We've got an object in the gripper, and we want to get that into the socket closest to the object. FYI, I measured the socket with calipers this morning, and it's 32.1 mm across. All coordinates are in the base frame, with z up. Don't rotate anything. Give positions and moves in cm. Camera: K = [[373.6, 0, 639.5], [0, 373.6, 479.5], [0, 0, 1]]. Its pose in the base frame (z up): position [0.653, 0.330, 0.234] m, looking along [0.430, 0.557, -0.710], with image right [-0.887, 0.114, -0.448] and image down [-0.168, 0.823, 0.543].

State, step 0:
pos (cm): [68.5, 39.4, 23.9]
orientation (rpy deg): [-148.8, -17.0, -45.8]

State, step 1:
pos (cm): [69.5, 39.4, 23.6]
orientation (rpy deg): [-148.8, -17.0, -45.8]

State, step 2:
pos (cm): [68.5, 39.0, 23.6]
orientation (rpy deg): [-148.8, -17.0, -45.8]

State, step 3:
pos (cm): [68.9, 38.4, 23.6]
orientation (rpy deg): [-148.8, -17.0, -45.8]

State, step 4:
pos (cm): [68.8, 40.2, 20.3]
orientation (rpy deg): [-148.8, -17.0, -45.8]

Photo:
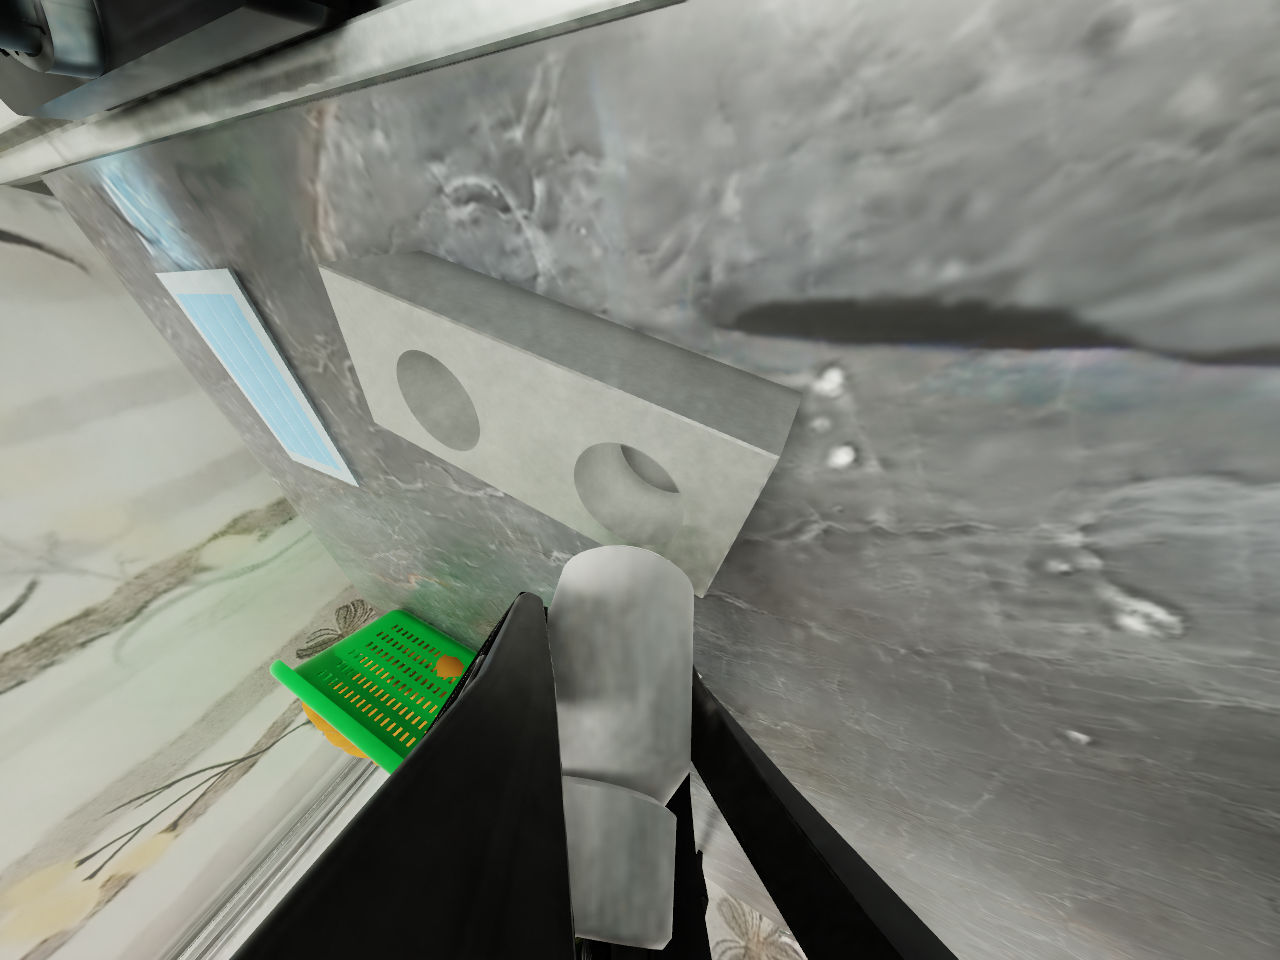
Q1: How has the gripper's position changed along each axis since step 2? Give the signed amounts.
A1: [0.3, 1.2, -3.3]

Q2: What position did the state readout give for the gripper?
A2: [68.8, 40.2, 20.3]

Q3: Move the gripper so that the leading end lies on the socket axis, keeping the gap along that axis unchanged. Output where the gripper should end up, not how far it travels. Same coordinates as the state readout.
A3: [69.7, 39.3, 20.3]

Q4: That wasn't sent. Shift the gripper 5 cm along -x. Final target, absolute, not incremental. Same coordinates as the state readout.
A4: [63.8, 40.2, 20.3]
